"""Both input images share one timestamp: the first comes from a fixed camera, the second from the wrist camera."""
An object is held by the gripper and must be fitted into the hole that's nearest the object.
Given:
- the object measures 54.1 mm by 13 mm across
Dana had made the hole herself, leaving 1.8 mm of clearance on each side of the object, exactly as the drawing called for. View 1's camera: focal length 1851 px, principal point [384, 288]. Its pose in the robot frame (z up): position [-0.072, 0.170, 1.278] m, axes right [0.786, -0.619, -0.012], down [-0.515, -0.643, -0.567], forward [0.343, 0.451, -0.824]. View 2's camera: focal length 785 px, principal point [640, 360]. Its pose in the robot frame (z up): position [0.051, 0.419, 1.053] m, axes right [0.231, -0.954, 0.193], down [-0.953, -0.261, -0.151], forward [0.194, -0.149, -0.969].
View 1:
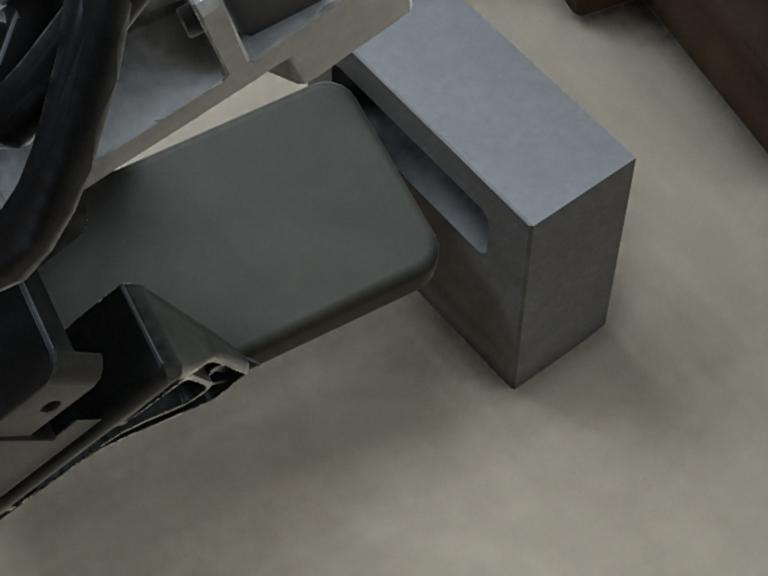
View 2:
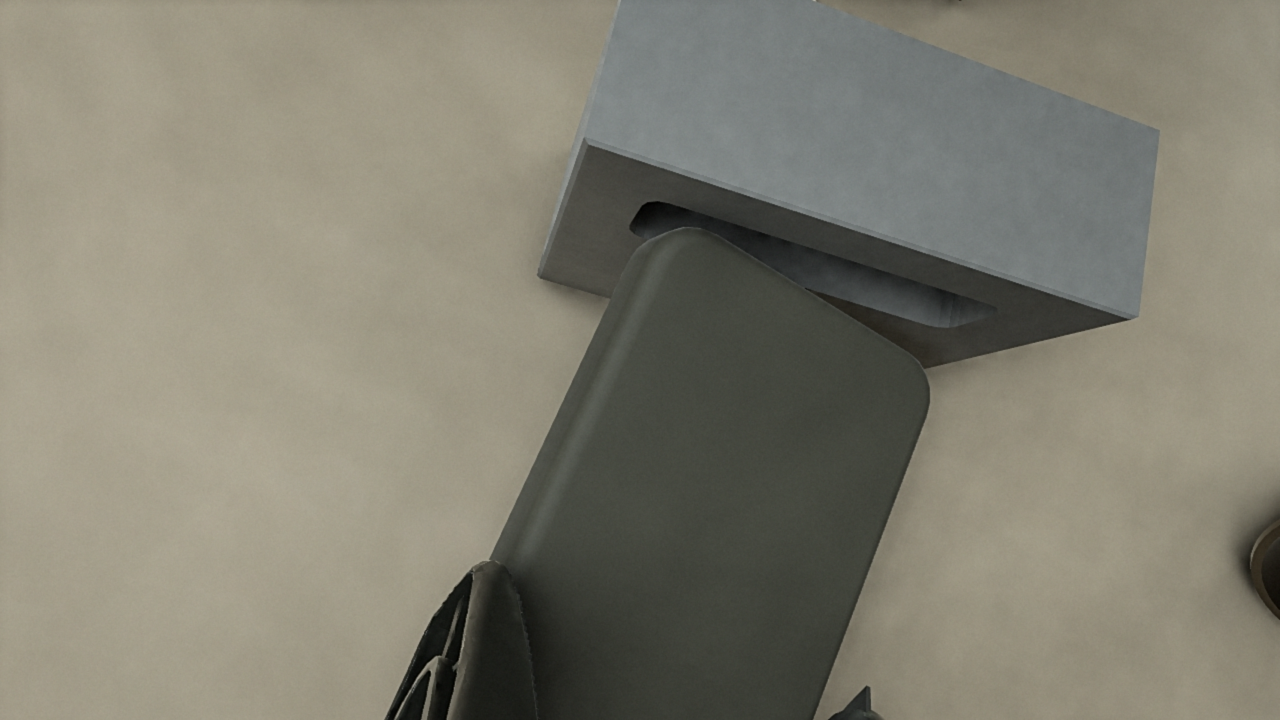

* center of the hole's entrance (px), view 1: [407, 157]
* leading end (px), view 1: [394, 172]
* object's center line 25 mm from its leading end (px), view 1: [298, 216]
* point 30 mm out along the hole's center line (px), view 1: [303, 223]
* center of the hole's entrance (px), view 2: [811, 270]
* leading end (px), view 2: [800, 297]
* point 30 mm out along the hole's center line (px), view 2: [773, 459]
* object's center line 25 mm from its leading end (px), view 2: [739, 442]
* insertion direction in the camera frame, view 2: [0.23, -0.95, 0.19]
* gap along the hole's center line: 3.9 mm
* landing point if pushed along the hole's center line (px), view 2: [805, 274]
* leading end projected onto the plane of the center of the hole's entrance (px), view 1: [407, 164]

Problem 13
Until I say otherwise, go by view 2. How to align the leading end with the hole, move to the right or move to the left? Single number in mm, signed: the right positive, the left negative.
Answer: 0.8

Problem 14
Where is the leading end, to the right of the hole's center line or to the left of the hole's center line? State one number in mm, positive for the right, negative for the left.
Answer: -0.8

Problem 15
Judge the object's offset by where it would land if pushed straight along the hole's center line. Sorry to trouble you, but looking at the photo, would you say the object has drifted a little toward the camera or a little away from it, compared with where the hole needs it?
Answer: away

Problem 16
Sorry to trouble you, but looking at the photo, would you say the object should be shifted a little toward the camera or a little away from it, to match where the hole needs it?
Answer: toward

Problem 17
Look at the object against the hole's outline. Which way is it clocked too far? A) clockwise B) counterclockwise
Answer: A

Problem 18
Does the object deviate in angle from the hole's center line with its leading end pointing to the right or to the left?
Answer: right

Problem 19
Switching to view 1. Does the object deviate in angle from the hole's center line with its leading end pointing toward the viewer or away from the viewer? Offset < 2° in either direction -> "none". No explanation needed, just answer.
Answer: toward

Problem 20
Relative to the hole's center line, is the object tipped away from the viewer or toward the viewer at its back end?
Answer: away

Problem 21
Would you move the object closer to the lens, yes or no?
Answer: Yes

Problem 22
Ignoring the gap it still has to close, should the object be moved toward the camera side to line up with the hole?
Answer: Yes
